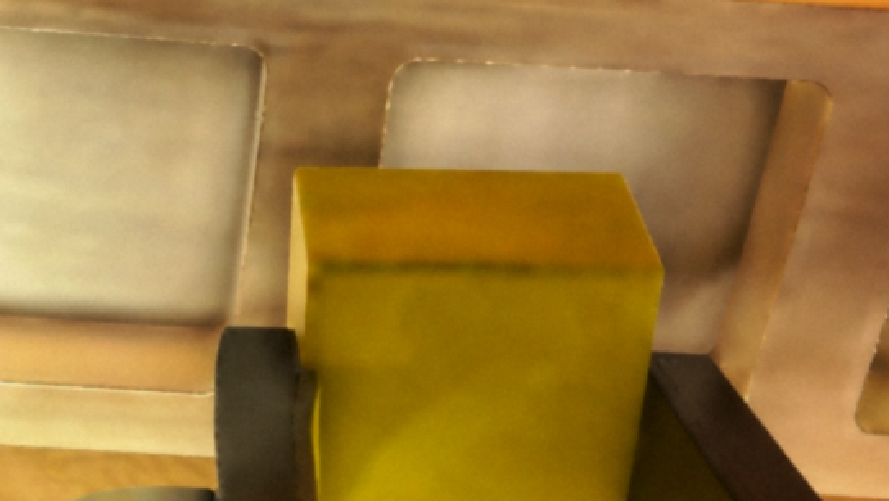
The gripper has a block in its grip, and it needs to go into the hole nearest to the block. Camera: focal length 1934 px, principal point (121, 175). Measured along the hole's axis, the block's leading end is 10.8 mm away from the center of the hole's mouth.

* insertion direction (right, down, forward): [0.01, -0.49, 0.87]
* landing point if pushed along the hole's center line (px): (427, 262)
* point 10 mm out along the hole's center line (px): (598, 310)
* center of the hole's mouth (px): (576, 251)
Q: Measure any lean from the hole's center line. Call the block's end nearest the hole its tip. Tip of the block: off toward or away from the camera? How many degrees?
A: Away, 2°
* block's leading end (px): (442, 326)
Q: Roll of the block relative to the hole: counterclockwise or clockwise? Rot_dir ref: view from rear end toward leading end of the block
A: counterclockwise
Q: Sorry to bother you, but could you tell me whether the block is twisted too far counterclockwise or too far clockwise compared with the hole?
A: Counterclockwise
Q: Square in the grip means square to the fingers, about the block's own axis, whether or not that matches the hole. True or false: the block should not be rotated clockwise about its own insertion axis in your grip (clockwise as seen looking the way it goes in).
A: False
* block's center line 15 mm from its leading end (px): (467, 424)
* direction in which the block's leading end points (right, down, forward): [0.01, -0.47, 0.88]
